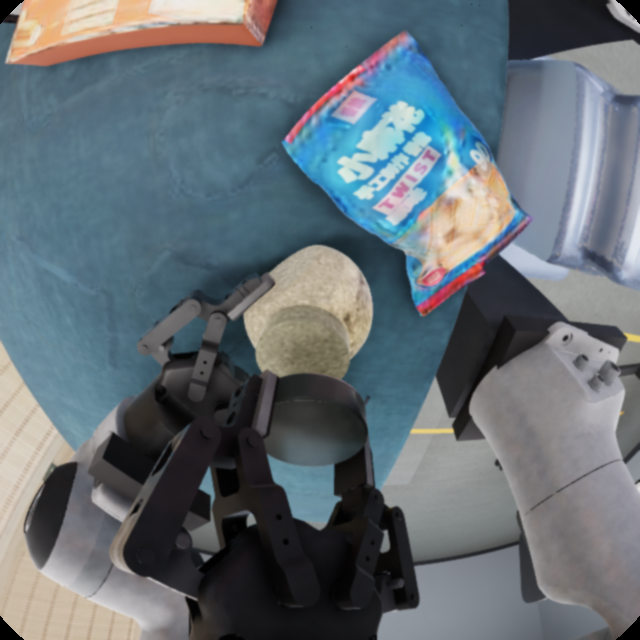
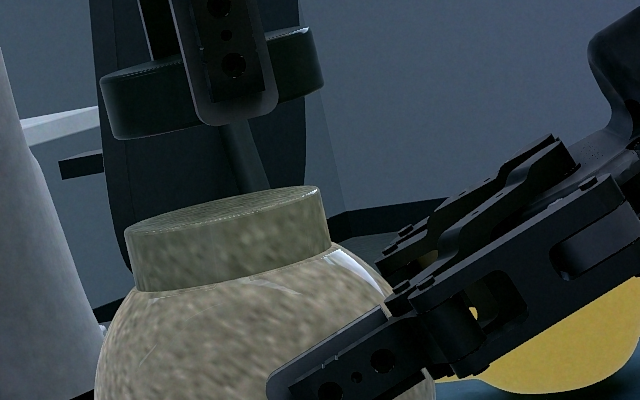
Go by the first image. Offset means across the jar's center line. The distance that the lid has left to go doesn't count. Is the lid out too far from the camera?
Yes

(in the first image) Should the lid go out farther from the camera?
No

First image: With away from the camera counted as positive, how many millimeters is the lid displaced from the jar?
15.6 mm

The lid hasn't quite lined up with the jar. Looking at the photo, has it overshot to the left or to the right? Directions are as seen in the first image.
It has overshot to the right.
